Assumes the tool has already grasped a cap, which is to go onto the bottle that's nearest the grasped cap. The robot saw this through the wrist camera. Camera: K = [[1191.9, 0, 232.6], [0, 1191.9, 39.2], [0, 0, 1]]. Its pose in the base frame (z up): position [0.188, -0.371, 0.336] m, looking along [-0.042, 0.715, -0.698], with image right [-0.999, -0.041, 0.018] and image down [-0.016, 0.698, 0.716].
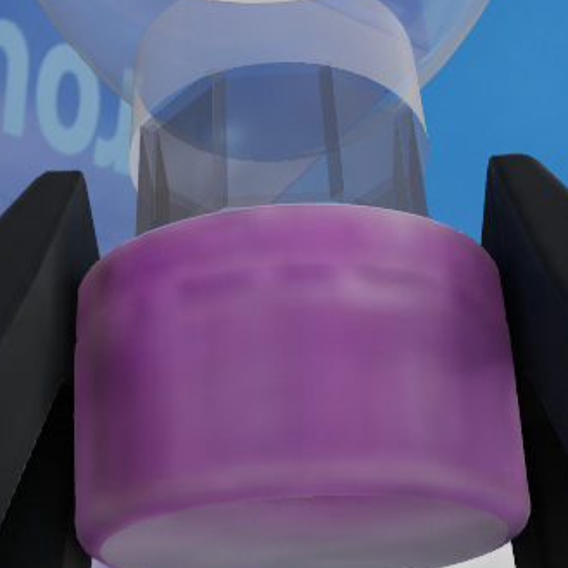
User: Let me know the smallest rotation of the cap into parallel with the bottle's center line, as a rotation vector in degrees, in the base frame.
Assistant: [10, 1, 0]
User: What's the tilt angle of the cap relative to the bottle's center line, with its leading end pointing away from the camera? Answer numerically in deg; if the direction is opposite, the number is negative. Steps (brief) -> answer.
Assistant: If it were straight, the cap would be seen about 58° from end-on
It's seen about 68° from end-on
Its tail end leans 68 - 58 = 10° farther from the camera, so its leading end points closer to the camera
=> -10
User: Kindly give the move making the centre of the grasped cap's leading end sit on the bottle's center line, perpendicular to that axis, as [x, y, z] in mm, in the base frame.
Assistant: [-0.7, 7.6, 0.0]
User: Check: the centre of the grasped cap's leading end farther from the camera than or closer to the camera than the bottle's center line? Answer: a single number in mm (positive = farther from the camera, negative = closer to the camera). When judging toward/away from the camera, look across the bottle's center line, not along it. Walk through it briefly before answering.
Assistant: Leading end at (287, 296), bottle at (285, 280)
Gap along the axis ≈ 6.2 mm
Pushed straight on, it lands at (283, 225)
Its miss has a component of 55.3 px closer to the camera
Scale that way ≈ 7.29 px/mm
Offset = 55.3 / 7.29 = 7.6 mm
=> -7.6
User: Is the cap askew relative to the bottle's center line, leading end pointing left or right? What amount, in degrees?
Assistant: 0 degrees
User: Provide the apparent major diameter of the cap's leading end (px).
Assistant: 423 px
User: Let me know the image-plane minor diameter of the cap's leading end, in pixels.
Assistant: 165 px
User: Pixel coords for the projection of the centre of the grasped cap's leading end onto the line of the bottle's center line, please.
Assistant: (289, 350)
